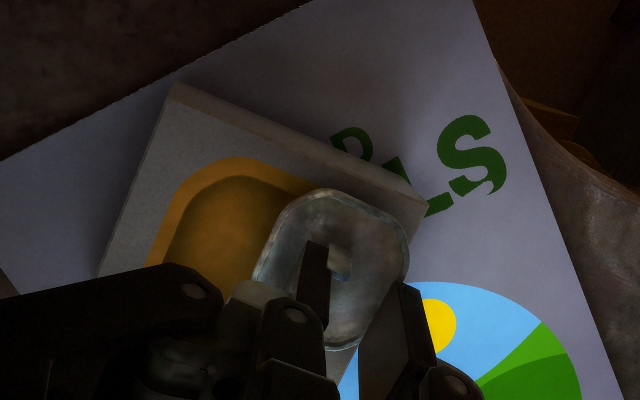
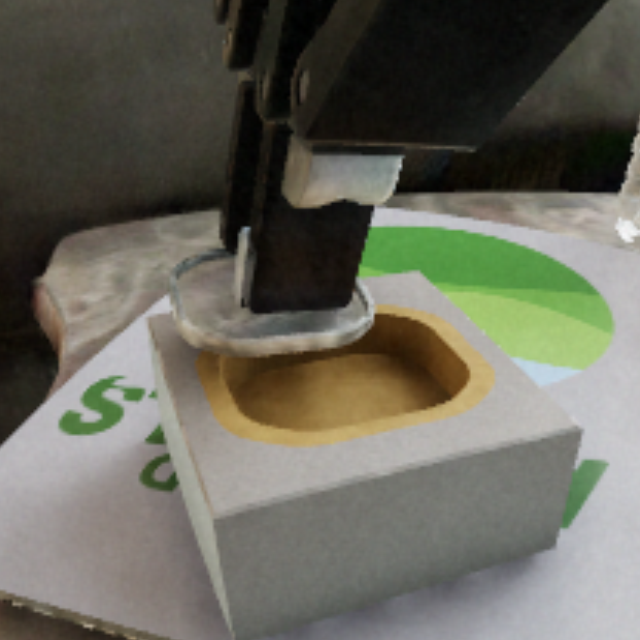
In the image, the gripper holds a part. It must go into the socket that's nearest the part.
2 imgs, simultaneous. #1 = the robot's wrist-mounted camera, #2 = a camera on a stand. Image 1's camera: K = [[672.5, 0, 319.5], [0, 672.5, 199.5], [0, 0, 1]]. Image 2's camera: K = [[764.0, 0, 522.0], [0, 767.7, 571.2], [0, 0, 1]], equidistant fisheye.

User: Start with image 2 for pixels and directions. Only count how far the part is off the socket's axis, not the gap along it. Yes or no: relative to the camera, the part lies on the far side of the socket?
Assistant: Yes
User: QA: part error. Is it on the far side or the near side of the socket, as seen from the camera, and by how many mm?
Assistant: Far side, 15 mm
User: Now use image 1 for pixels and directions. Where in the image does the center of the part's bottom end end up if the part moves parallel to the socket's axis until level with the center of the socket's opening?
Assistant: (325, 259)
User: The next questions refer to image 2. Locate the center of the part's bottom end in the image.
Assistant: (269, 302)
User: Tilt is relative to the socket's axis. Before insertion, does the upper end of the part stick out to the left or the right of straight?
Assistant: right
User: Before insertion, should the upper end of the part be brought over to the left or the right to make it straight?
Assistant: left
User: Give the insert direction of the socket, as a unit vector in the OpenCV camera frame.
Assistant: [-0.15, 0.70, 0.70]
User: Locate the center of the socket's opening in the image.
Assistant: (343, 363)
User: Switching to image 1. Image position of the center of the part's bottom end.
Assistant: (329, 269)
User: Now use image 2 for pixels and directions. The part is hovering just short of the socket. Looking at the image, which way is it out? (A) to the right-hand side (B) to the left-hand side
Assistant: B
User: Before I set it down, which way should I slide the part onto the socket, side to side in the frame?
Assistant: Right
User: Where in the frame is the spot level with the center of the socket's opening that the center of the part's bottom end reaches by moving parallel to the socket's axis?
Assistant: (270, 331)
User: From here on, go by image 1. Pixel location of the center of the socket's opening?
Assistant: (245, 267)
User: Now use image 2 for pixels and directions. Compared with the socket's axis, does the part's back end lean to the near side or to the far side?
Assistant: Near side
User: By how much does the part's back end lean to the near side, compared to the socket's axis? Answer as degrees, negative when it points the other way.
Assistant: 8
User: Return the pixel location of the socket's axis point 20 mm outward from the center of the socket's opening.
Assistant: (345, 266)
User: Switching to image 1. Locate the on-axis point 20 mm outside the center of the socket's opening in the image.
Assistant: (249, 301)
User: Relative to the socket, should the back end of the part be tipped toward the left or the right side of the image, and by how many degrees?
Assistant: Toward the right side, 12 degrees
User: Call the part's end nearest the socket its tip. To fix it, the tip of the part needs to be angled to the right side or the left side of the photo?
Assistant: It needs to be angled to the left side.
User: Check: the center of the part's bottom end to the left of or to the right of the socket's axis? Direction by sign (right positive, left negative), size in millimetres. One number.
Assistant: 20
